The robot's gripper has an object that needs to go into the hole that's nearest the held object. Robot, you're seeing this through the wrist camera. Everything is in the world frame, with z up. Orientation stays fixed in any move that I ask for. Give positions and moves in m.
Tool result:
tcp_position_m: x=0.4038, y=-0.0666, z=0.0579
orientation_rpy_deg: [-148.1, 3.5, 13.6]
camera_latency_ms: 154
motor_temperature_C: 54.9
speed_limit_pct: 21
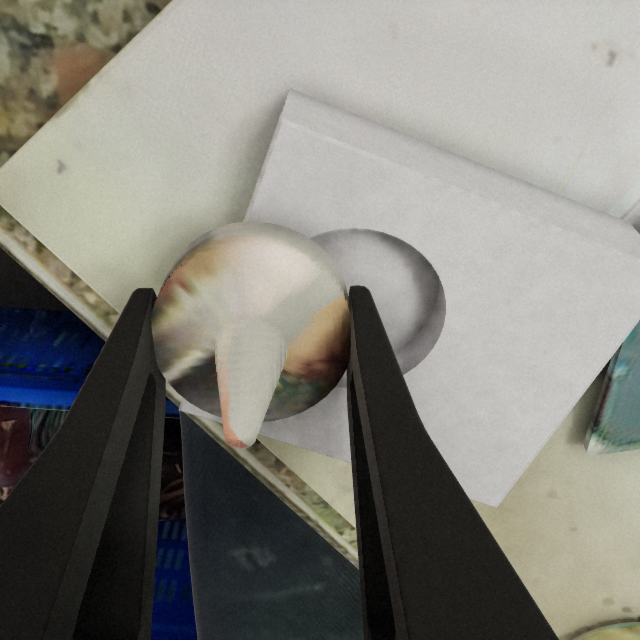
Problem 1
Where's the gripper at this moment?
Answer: x=0.4038, y=-0.0666, z=0.0579
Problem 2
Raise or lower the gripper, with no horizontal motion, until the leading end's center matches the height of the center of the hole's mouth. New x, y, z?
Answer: x=0.4038, y=-0.0666, z=0.0540
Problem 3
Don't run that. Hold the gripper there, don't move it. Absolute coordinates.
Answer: x=0.4038, y=-0.0666, z=0.0579
